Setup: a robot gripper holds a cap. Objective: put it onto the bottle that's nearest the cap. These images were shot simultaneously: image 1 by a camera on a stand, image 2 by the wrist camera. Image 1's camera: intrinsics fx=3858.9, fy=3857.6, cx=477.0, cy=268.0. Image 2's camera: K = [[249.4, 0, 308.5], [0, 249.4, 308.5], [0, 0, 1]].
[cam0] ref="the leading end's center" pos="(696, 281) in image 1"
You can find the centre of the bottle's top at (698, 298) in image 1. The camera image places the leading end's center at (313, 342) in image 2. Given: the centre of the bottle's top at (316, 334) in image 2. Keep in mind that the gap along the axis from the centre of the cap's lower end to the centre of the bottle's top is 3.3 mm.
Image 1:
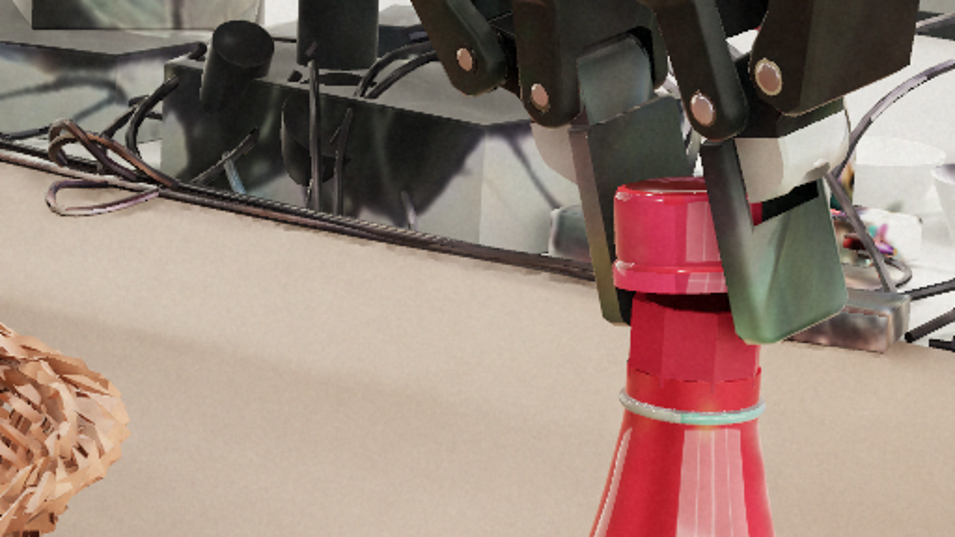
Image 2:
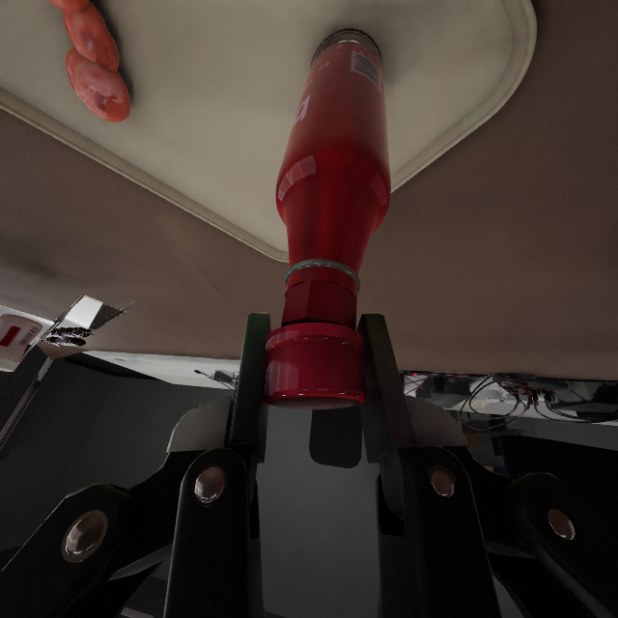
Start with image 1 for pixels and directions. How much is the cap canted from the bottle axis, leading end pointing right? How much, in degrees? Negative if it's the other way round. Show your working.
Leading end at (696, 281)
10 mm back along its center line: (694, 225)
If it were straight, that would be at (699, 226)
The difference has a component of 5.0 px left
At about 5.68 px/mm, that's 5.0 / 5.68 = 0.9 mm
Its rear end leans asin(0.9 / 10) = 5° that way, so its leading end points right
So: 5
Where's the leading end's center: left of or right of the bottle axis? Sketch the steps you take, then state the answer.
Leading end at (696, 281), bottle at (698, 298)
Gap along the axis ≈ 3.3 mm
Pushed straight on, it lands at (694, 299)
Its miss has a component of 3.5 px left
Scale that way ≈ 5.65 px/mm
Offset = 3.5 / 5.65 = 0.6 mm
So: Left
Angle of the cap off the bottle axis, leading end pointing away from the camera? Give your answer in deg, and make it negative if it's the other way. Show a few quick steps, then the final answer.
Leading end at (696, 281)
10 mm back along its center line: (694, 225)
If it were straight, that would be at (699, 226)
The difference has a component of 1.0 px farther from the camera
At about 1.18 px/mm, that's 1.0 / 1.18 = 0.8 mm
Its rear end leans asin(0.8 / 10) = 5° that way, so its leading end points closer to the camera
So: -5
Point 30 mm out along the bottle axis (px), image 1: (709, 132)
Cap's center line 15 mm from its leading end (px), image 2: (314, 394)
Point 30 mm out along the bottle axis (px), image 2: (304, 443)
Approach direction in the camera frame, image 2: [0.12, -0.88, 0.47]
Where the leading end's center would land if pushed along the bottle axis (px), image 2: (314, 332)
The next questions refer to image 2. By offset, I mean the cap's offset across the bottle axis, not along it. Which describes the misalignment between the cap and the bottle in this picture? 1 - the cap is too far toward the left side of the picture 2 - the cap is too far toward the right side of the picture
1
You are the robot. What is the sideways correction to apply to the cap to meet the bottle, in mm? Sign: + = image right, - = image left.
+0.6 mm
